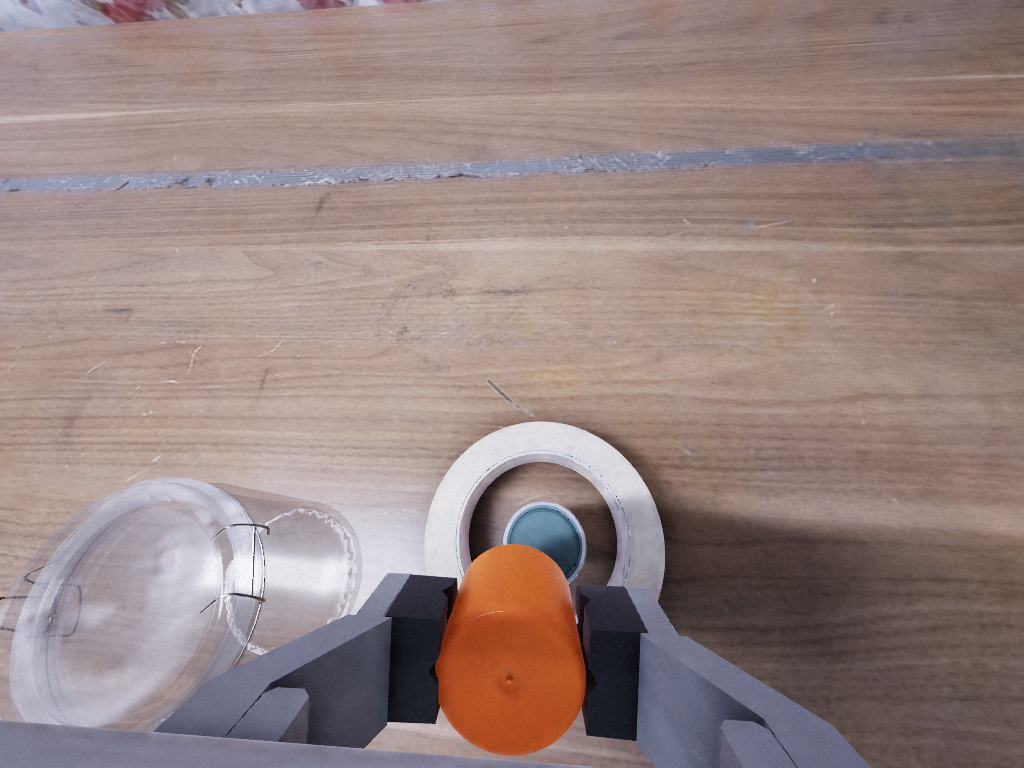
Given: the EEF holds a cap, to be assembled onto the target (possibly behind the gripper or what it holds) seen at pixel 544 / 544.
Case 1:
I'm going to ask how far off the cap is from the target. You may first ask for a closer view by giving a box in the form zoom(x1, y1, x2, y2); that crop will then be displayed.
zoom(340, 418, 690, 768)
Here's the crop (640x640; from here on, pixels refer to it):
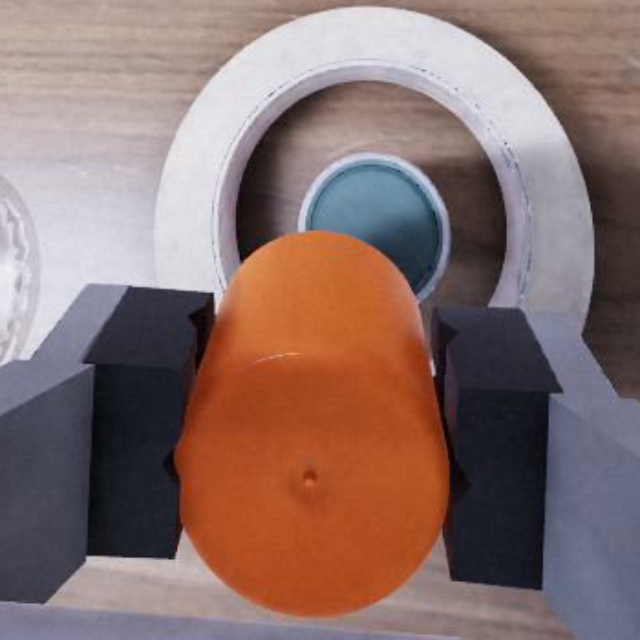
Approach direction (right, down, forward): [0.08, 0.37, 0.93]

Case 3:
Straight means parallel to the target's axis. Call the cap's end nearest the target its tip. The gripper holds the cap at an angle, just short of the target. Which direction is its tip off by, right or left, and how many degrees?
Left, 2 degrees

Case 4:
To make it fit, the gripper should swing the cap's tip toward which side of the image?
Right

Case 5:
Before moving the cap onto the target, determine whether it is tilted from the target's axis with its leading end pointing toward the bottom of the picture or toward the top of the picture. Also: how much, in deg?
22 degrees up

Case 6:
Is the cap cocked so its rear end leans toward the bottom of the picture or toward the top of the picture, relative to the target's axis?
Down
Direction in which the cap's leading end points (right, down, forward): [0.04, 0.00, 1.00]
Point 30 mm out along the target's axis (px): (374, 239)
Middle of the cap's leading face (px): (318, 332)
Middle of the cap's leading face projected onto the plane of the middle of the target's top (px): (327, 311)

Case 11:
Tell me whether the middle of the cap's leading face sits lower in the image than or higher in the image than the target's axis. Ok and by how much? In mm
11.5 mm lower
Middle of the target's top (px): (373, 231)
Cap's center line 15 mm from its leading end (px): (313, 414)
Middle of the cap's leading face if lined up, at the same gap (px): (373, 235)
